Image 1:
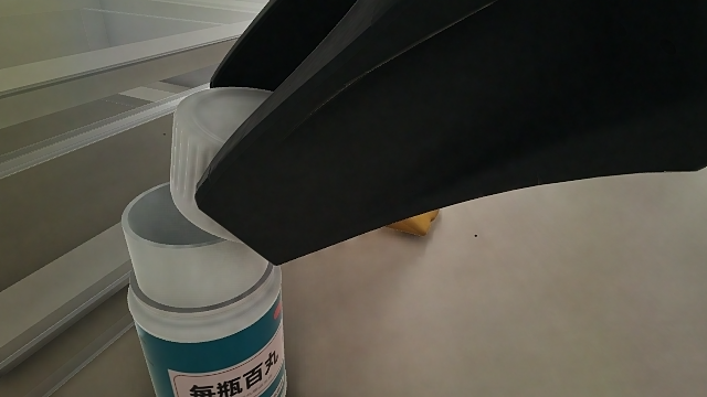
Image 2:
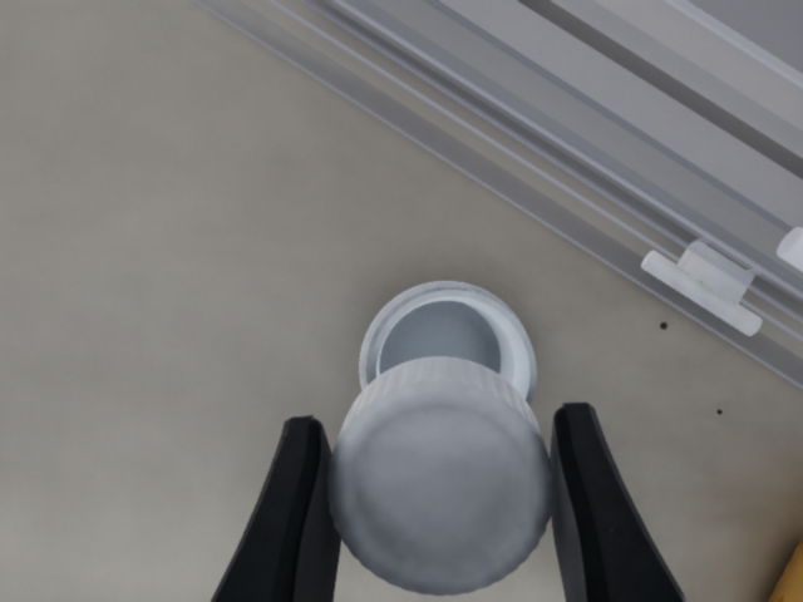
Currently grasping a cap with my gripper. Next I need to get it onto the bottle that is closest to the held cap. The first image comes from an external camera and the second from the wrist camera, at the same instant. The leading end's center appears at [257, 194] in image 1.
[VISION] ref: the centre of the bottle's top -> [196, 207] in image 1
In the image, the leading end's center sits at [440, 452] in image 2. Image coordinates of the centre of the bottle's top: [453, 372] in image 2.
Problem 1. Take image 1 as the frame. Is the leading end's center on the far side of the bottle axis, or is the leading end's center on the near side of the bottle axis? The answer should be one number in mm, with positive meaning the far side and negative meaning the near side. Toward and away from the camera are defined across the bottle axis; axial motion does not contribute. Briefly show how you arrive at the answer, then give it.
Leading end at [257, 194], bottle at [196, 207]
Gap along the axis ≈ 4.5 mm
Pushed straight on, it lands at [258, 211]
Its miss has a component of 10.8 px to the near side
Scale that way ≈ 2.3 px/mm
Offset = 10.8 / 2.3 = 4.7 mm
Final answer: -4.7
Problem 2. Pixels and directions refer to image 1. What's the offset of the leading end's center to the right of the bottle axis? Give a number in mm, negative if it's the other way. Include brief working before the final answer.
Leading end at [257, 194], bottle at [196, 207]
Gap along the axis ≈ 4.5 mm
Pushed straight on, it lands at [258, 211]
Its miss has a component of 61.3 px right
Scale that way ≈ 4.59 px/mm
Offset = 61.3 / 4.59 = 13.4 mm
Final answer: 13.4
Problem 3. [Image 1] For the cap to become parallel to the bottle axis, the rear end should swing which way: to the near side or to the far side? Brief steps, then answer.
Leading end at [257, 194]
10 mm back along its center line: [264, 155]
If it were straight, that would be at [254, 153]
The difference has a component of 1.9 px to the near side
At about 2.05 px/mm, that's 1.9 / 2.05 = 0.9 mm
Its rear end leans asin(0.9 / 10) = 5° that way, so its leading end points to the far side
Final answer: Far side
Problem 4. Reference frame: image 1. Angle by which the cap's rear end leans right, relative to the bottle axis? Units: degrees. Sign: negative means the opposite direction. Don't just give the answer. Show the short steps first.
Leading end at [257, 194]
10 mm back along its center line: [264, 155]
If it were straight, that would be at [254, 153]
The difference has a component of 9.5 px right
At about 4.85 px/mm, that's 9.5 / 4.85 = 2.0 mm
Its rear end leans asin(2.0 / 10) = 12° that way, so its leading end points left
Final answer: 12
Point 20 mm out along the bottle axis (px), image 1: [182, 124]
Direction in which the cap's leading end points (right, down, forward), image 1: [-0.26, 0.82, 0.52]
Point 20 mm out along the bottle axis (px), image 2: [461, 378]
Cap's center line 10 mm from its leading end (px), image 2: [439, 474]
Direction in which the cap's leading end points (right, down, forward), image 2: [0.06, -0.17, 0.98]
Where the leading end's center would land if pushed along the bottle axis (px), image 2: [439, 449]
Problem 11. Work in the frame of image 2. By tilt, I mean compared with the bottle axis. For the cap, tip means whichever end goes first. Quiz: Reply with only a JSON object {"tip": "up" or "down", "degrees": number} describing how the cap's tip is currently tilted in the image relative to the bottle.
{"tip": "up", "degrees": 12}
